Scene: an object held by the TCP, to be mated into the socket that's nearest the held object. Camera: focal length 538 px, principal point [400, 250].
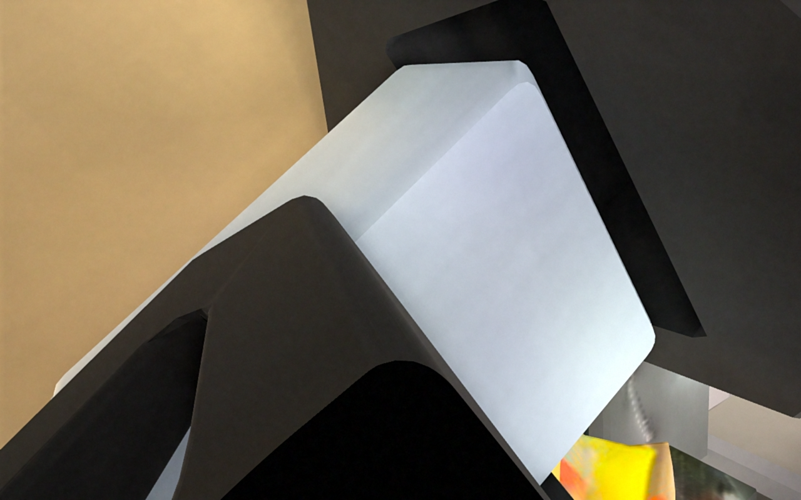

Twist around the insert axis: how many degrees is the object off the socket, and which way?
4°, clockwise

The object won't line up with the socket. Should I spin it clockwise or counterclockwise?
Spin it 4° counterclockwise.

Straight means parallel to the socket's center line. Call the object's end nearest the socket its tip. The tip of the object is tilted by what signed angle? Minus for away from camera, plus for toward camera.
+4°

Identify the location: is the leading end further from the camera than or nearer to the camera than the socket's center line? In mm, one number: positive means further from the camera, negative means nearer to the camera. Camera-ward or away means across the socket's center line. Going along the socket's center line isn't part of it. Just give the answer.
-0.2

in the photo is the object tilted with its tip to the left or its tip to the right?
right

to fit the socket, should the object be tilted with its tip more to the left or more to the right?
left

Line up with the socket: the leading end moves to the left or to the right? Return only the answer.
left

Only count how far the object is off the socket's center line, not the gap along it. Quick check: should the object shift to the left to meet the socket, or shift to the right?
It should shift to the left.
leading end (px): [542, 199]
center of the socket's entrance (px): [543, 191]
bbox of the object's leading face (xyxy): [411, 50, 665, 332]
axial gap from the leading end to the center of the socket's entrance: 1.1 mm
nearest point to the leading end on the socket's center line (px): [538, 196]
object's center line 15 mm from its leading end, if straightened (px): [472, 281]
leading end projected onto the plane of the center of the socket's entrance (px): [547, 194]
